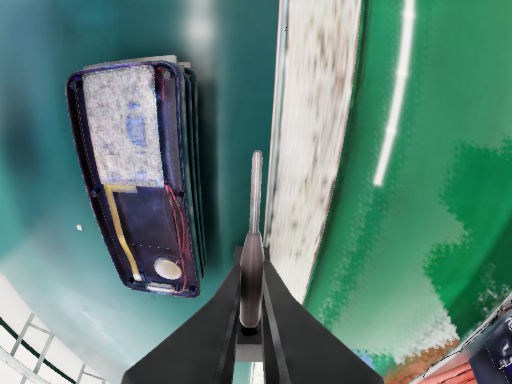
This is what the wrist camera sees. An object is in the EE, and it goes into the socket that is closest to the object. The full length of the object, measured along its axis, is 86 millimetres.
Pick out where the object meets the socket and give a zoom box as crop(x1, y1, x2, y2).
crop(200, 250, 300, 350)
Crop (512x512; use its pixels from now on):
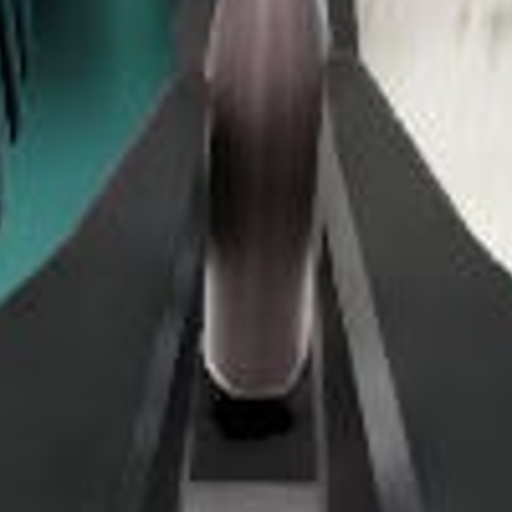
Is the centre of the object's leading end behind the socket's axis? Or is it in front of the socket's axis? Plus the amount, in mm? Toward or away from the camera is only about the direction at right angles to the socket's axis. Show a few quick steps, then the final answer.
Leading end at (254, 373), socket at (253, 392)
Gap along the axis ≈ 3.5 mm
Pushed straight in, it lands at (253, 389)
Its miss has a component of 3.8 px away from the viewer
Scale that way ≈ 8.28 px/mm
Offset = 3.8 / 8.28 = 0.5 mm
So: behind, 0.5 mm
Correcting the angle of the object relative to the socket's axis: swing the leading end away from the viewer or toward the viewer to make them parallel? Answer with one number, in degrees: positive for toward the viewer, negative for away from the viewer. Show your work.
If it were straight, the object would be seen about 29° from end-on
It's seen about 42° from end-on
Its rear end leans 42 - 29 = 13° away from the viewer, so its leading end points toward the viewer
So: -13
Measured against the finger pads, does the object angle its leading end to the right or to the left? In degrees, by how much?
0°
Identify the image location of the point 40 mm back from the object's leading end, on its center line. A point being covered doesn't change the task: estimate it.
(270, 48)
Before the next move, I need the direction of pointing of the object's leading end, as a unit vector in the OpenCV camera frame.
[-0.05, 0.95, 0.31]
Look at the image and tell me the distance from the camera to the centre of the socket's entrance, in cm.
13.8 cm
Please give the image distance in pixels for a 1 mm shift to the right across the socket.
9.9
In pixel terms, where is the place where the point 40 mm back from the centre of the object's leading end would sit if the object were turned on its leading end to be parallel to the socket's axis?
(269, 123)
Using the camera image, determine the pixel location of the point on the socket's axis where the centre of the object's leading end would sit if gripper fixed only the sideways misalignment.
(254, 376)
